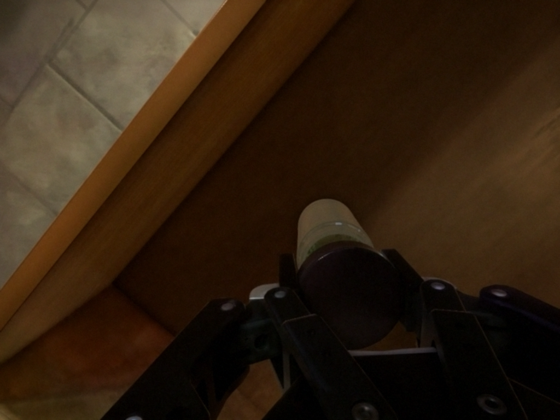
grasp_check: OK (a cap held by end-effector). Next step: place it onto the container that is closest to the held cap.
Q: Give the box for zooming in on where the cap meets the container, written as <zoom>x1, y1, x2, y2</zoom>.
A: <zoom>250, 200, 440, 390</zoom>
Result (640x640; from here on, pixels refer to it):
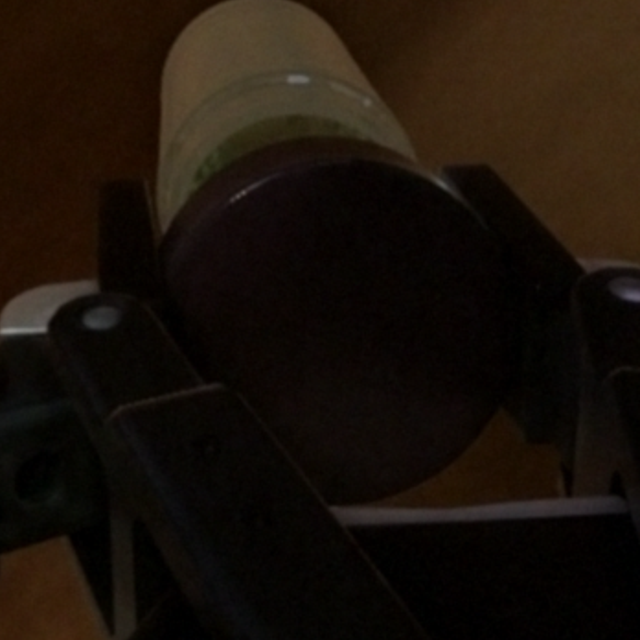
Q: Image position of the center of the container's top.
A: x=296, y=226
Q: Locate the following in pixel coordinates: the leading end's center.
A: x=317, y=301
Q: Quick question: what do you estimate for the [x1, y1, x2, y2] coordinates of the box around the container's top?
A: [165, 99, 429, 348]
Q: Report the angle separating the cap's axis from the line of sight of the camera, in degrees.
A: 24
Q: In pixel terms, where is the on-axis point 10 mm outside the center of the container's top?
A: x=303, y=251
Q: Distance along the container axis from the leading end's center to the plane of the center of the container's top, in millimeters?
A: 22.3 mm
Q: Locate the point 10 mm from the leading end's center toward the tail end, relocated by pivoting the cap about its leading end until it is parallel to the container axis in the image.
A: x=327, y=335
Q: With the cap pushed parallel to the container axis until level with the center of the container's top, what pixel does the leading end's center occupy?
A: x=300, y=238
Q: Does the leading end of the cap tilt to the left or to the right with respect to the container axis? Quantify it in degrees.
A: 5° left
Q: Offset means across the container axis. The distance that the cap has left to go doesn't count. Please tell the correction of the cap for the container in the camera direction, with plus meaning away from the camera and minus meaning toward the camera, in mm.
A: -2.0 mm
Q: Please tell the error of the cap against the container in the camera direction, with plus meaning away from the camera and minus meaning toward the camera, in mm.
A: +2.0 mm
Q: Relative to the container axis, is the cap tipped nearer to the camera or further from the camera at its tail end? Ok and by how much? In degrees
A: 1° nearer
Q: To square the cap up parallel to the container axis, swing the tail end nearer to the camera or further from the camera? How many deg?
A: 1° further
